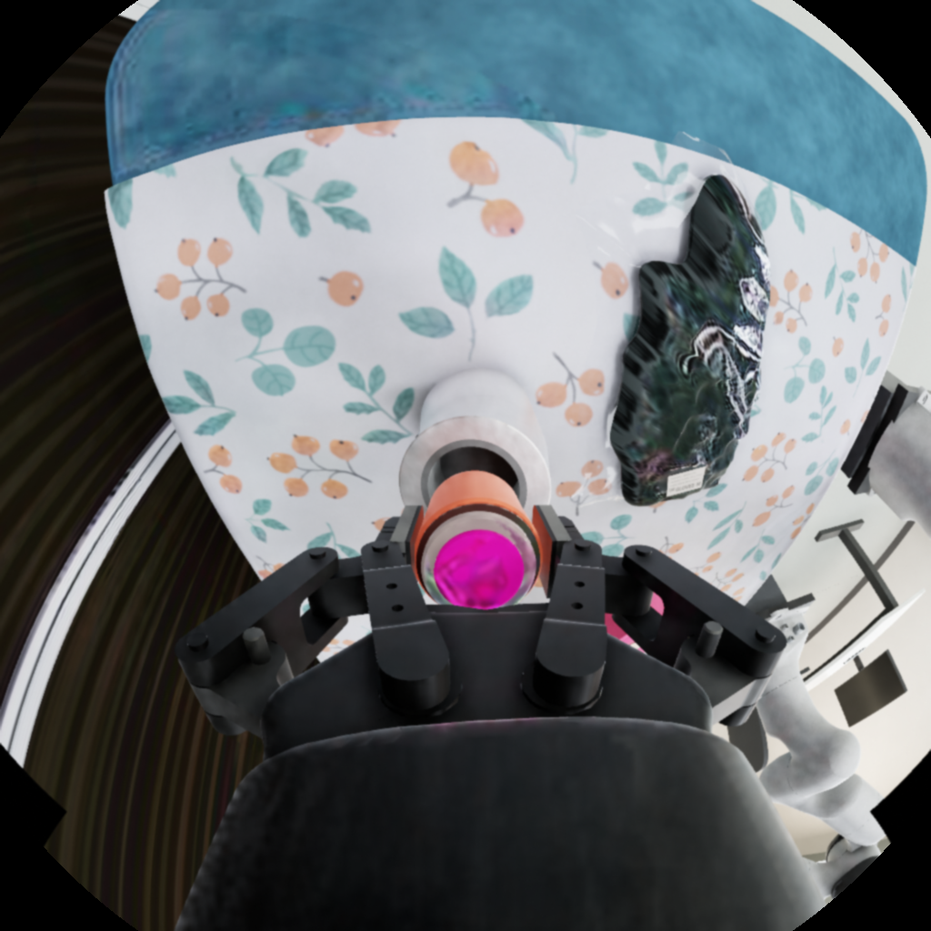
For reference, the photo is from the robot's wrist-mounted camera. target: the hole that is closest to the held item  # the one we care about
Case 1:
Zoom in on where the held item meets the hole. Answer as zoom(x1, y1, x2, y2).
zoom(370, 380, 630, 640)
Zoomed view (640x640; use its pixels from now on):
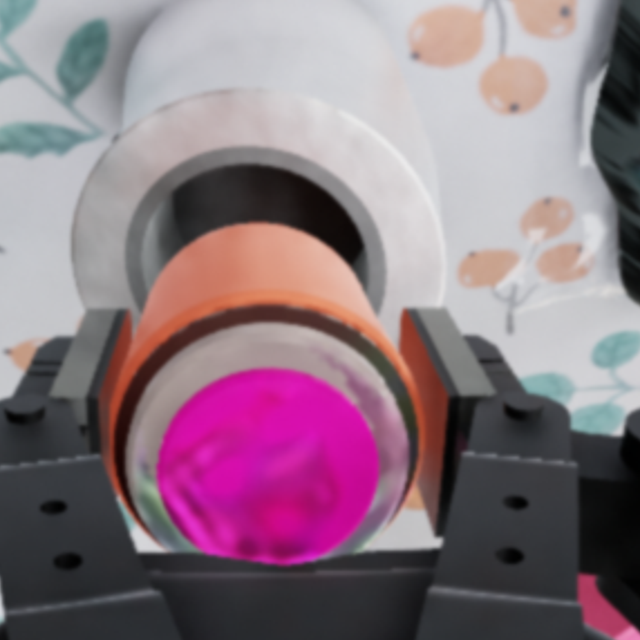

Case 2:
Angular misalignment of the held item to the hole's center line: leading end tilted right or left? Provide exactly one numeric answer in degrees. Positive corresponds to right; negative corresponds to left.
-4.6

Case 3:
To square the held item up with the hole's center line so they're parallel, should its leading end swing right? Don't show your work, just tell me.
Yes

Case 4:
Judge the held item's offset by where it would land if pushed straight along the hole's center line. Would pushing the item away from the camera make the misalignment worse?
Yes

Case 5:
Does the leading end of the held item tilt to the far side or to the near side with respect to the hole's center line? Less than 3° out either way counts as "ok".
Far side

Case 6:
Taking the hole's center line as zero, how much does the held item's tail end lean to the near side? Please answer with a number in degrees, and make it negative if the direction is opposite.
+15.3

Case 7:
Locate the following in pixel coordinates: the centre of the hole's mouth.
(253, 272)

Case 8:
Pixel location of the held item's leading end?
(257, 337)

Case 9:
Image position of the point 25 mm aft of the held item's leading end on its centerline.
(260, 384)

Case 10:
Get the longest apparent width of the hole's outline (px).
229 px

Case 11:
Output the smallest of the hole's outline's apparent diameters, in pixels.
202 px

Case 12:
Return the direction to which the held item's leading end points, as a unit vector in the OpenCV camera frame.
[0.01, -0.18, 0.98]

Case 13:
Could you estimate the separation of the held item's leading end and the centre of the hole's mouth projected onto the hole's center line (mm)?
21 mm

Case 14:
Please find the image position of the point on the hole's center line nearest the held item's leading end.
(239, 324)

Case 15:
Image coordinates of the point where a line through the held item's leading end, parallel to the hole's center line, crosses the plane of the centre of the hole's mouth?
(270, 285)
